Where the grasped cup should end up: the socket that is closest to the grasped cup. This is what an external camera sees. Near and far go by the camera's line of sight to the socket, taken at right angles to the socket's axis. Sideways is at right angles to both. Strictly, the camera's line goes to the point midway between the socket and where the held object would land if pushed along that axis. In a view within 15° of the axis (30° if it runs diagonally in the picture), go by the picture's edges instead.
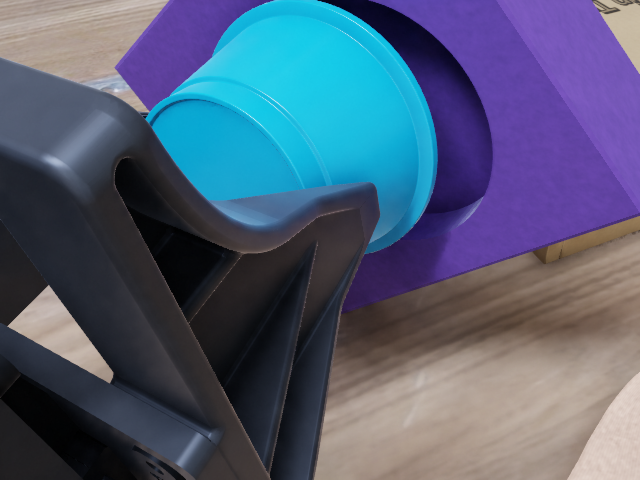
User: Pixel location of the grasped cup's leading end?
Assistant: (316, 134)
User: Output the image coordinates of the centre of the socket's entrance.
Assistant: (366, 128)
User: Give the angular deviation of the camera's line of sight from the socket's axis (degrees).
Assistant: 44
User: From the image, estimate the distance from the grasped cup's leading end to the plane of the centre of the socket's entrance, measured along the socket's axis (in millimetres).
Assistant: 8.8
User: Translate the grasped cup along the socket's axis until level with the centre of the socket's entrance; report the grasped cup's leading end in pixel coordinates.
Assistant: (332, 119)
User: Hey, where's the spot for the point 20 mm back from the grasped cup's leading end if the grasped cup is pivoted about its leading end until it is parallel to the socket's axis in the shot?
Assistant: (274, 170)
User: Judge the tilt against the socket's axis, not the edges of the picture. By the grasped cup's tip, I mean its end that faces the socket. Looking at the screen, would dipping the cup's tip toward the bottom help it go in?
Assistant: No
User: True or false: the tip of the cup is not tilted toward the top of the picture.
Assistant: True
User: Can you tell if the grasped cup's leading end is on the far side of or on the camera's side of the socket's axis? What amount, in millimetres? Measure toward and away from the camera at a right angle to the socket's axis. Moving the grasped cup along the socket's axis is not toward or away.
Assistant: 7.4 mm to the far side
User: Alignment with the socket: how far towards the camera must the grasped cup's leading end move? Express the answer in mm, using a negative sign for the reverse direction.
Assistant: 7.4
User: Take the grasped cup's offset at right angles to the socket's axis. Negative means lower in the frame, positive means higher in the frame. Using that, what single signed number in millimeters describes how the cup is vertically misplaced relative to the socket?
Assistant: +8.4 mm
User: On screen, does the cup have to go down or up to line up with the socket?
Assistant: Down
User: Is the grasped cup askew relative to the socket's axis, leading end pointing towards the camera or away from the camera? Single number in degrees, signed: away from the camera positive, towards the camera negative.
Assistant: 6
